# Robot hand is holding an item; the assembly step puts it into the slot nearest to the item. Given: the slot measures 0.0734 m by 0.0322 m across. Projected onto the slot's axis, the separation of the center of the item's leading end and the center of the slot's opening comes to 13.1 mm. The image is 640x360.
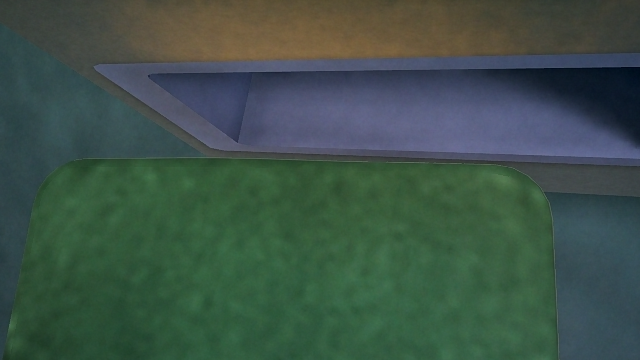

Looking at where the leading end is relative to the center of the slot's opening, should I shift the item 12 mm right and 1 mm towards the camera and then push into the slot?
No. Swing the item's back end 6° left, pivoting on its leading end. Twist it 14° counterclockwise, as seen from its back end. Then make that move, and guide it straight in.
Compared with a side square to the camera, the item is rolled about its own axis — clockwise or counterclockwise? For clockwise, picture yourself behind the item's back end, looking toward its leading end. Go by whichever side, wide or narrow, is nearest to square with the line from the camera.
counterclockwise
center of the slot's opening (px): (396, 115)
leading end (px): (302, 186)
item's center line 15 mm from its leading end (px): (293, 284)
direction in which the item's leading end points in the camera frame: [0.08, -0.96, 0.28]
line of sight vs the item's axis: 74°
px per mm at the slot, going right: 6.5
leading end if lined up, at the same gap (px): (383, 197)
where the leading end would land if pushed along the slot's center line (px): (317, 105)
